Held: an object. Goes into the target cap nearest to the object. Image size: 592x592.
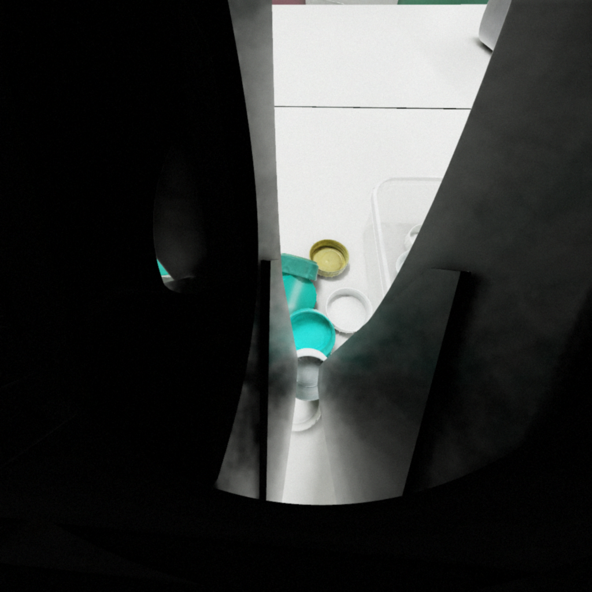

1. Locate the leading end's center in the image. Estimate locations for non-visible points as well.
(307, 367)
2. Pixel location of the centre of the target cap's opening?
(307, 337)
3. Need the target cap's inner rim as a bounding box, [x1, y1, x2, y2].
[281, 312, 334, 361]
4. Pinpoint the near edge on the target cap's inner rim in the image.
(307, 312)
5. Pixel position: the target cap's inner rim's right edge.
(334, 338)
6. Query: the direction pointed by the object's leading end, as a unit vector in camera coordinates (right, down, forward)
[0.07, -0.21, 0.98]
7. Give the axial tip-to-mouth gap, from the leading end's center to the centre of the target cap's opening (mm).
30
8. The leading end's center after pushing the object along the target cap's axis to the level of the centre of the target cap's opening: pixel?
(307, 343)
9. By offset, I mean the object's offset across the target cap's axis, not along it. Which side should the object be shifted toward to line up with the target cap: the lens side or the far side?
the lens side
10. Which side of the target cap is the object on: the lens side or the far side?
the far side
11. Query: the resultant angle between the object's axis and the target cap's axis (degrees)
0
